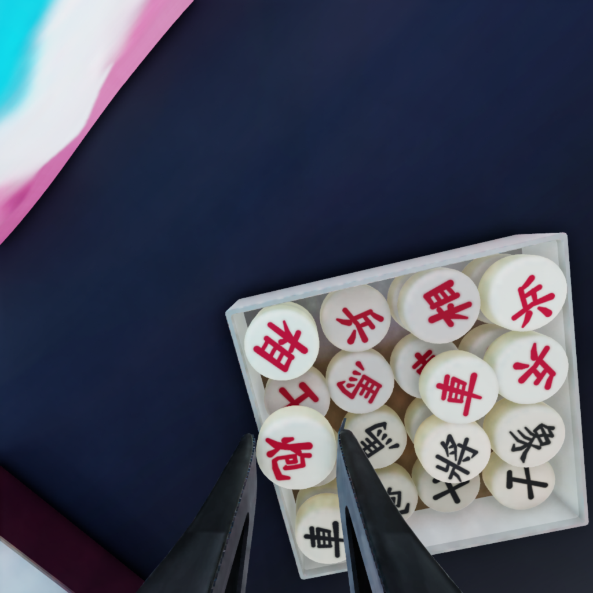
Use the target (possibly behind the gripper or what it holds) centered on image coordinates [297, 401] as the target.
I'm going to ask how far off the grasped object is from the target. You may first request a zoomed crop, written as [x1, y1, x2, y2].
[250, 360, 400, 510]
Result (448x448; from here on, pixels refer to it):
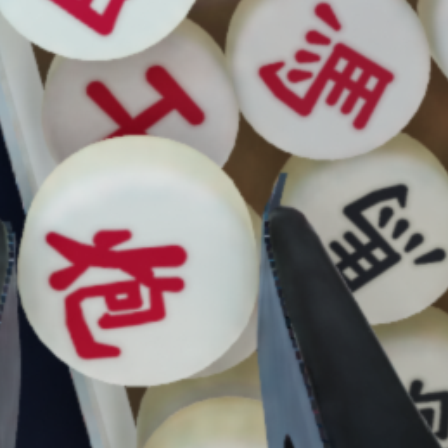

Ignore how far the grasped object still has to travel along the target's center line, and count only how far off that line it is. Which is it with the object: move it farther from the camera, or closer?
Move it closer to the camera, 6.2 mm.

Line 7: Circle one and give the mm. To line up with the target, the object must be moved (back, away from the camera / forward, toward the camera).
Forward, toward the camera, 6.2 mm

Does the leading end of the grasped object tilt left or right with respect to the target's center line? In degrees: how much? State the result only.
0°
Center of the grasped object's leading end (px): (138, 233)
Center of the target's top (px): (139, 124)
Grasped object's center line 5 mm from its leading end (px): (138, 261)
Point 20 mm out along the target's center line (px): (139, 219)
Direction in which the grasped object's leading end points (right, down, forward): [0.01, -0.16, 0.99]
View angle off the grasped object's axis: 35°
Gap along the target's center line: 13.6 mm
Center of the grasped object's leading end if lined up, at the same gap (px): (139, 185)
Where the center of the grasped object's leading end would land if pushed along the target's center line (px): (138, 167)
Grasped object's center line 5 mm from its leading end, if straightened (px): (138, 262)
